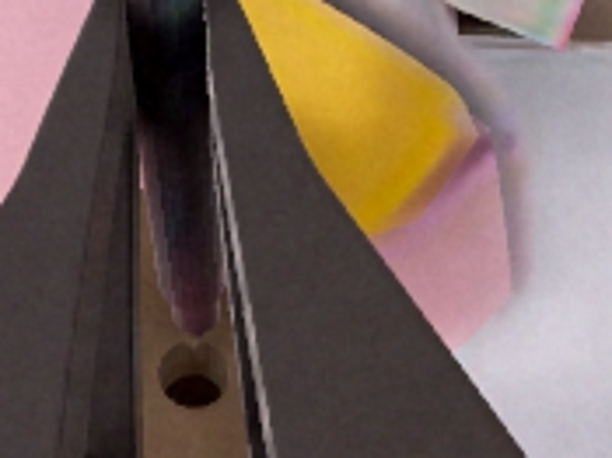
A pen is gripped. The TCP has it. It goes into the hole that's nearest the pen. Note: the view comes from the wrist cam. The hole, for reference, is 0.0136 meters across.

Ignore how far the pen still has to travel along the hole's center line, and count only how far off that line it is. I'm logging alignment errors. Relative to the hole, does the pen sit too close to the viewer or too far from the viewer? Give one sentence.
It sits too far from the viewer.
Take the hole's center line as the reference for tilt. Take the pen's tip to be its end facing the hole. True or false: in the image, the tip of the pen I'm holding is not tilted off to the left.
True
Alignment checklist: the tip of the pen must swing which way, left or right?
left
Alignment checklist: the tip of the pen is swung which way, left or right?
right
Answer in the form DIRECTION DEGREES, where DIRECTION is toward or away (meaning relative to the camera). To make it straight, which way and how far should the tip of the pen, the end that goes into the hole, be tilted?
away 13
